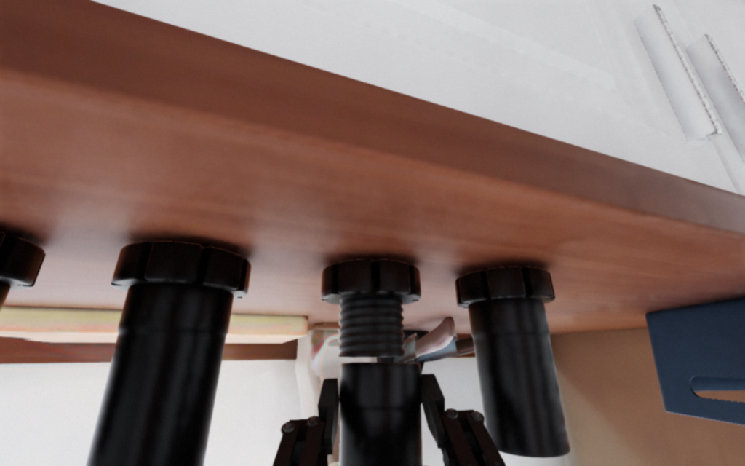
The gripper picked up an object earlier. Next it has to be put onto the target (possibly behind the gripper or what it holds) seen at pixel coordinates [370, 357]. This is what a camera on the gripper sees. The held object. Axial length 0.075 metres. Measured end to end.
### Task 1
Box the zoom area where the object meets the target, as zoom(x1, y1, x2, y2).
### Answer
zoom(300, 306, 460, 466)
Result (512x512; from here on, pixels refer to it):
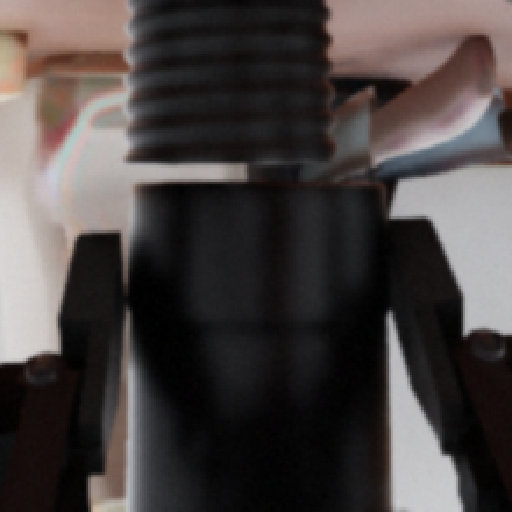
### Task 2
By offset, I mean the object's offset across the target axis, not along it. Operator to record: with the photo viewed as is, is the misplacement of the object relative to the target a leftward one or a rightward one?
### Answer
Rightward
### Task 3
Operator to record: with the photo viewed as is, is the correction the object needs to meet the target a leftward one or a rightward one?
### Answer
Leftward
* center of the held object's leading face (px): (257, 182)
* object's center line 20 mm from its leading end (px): (258, 314)
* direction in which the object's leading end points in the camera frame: [0.00, -0.93, 0.37]
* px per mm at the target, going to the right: 6.1
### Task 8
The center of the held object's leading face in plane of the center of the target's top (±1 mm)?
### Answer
no
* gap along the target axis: 3.0 mm
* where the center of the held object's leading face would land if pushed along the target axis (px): (257, 163)
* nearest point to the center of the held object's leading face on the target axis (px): (227, 183)
